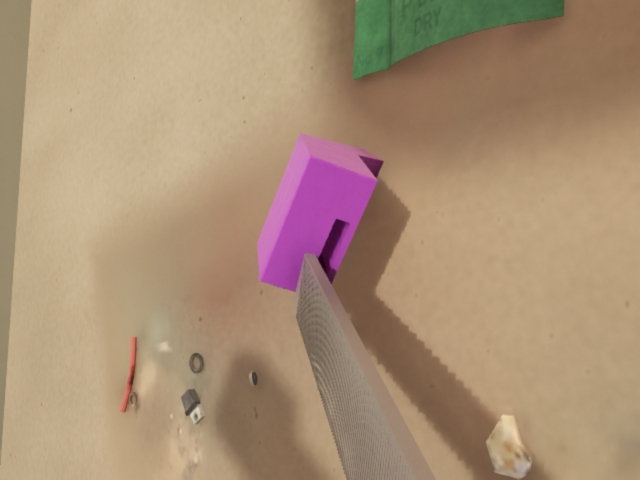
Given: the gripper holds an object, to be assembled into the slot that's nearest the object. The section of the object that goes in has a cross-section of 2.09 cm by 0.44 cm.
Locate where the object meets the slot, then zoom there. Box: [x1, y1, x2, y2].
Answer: [170, 180, 440, 450]
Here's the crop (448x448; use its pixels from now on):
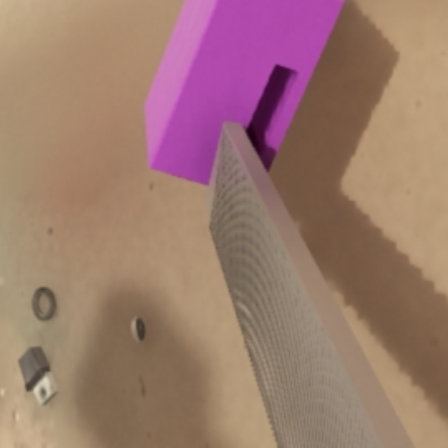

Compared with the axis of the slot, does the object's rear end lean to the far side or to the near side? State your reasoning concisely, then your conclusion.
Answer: Leading end at (221, 163)
50 mm back along its center line: (265, 265)
If it were straight, that would be at (250, 286)
The difference has a component of 15.2 px to the near side
At about 4.86 px/mm, that's 15.2 / 4.86 = 3.1 mm
Its rear end leans asin(3.1 / 50) = 4° that way, so its leading end points to the far side
Final answer: near side

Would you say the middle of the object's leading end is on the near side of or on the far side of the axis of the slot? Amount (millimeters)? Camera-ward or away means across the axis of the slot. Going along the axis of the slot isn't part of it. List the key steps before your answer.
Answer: Leading end at (221, 163), slot at (267, 112)
Gap along the axis ≈ 2.8 mm
Pushed straight in, it lands at (220, 157)
Its miss has a component of 30.3 px to the far side
Scale that way ≈ 4.05 px/mm
Offset = 30.3 / 4.05 = 7.5 mm
Final answer: far side, 7.5 mm

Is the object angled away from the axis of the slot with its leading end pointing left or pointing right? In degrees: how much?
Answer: left, 4 degrees

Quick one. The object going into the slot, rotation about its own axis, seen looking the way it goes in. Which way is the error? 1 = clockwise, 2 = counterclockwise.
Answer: 2

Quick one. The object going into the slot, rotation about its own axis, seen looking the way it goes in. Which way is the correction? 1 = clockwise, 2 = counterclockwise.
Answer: 1

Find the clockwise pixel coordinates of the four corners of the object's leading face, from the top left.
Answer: (223, 120), (240, 123), (220, 204), (203, 202)

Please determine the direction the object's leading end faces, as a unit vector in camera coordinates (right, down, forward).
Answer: [-0.18, -0.30, 0.94]
